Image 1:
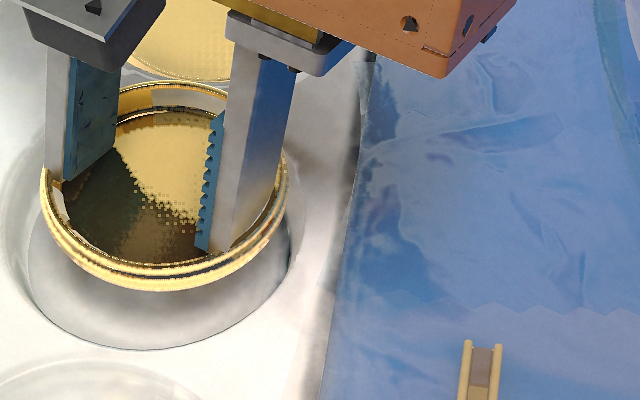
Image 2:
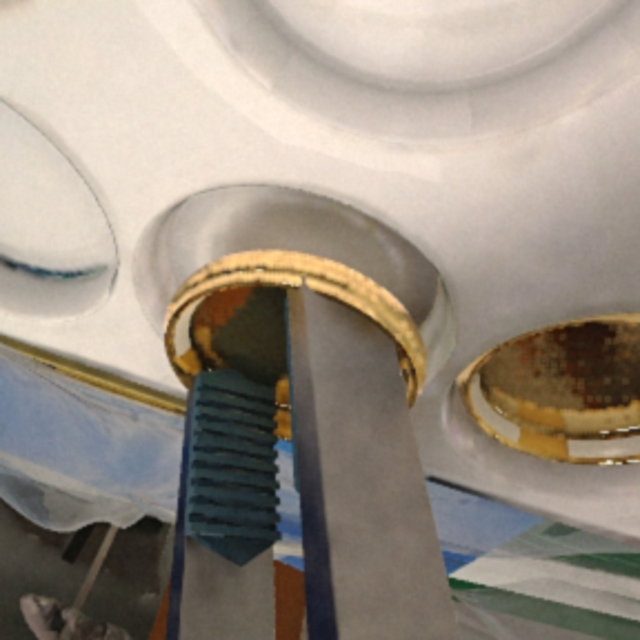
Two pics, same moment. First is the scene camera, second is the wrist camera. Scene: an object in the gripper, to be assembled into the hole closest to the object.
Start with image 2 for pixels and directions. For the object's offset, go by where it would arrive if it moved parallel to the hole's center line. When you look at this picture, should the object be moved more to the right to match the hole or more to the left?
left
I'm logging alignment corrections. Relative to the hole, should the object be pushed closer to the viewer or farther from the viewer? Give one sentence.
It should be pushed closer to the viewer.
